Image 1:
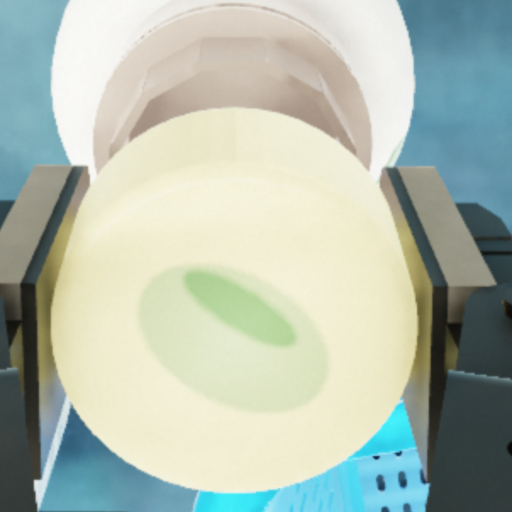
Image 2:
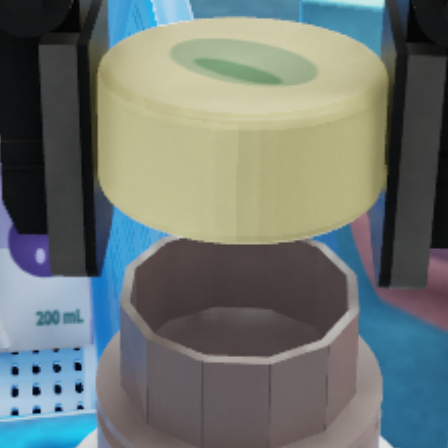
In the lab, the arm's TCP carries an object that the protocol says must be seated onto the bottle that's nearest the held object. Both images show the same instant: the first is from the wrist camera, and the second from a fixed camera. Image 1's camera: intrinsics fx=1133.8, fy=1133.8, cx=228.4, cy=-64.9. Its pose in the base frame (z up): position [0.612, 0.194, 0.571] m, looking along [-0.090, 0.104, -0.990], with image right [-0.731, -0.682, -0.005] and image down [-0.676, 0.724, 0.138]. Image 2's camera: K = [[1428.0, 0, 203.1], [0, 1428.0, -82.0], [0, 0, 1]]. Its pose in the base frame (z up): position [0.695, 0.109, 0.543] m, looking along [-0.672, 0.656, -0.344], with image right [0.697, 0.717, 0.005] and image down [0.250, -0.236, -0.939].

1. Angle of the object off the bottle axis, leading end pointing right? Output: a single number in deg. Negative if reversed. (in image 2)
0
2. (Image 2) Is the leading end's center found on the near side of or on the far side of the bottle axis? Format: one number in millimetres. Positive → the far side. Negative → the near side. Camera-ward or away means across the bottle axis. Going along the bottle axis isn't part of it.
4.2
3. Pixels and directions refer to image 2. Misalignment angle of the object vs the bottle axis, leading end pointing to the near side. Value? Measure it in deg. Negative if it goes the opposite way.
5
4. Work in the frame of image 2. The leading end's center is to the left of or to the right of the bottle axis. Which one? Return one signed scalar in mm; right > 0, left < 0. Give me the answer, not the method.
-0.1
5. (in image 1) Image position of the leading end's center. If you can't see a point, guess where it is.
(234, 256)
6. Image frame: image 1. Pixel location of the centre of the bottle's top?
(233, 180)
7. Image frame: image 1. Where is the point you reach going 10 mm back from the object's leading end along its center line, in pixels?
(234, 299)
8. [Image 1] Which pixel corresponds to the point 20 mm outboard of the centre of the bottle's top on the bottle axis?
(232, 240)
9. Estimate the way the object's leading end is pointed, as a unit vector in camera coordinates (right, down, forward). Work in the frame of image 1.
[0.01, -0.22, 0.97]
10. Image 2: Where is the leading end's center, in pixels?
(240, 180)
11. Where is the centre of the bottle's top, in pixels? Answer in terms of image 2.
(239, 288)
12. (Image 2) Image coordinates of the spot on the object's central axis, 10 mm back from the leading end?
(241, 114)
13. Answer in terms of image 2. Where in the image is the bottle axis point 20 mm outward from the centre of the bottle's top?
(241, 164)
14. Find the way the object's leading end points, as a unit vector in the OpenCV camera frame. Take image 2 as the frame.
[-0.01, 0.97, 0.26]
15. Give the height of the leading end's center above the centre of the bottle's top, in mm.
15.1
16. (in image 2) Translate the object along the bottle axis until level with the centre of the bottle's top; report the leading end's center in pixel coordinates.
(239, 271)
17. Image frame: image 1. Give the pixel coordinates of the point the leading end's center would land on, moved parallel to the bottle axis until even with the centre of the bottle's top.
(234, 210)
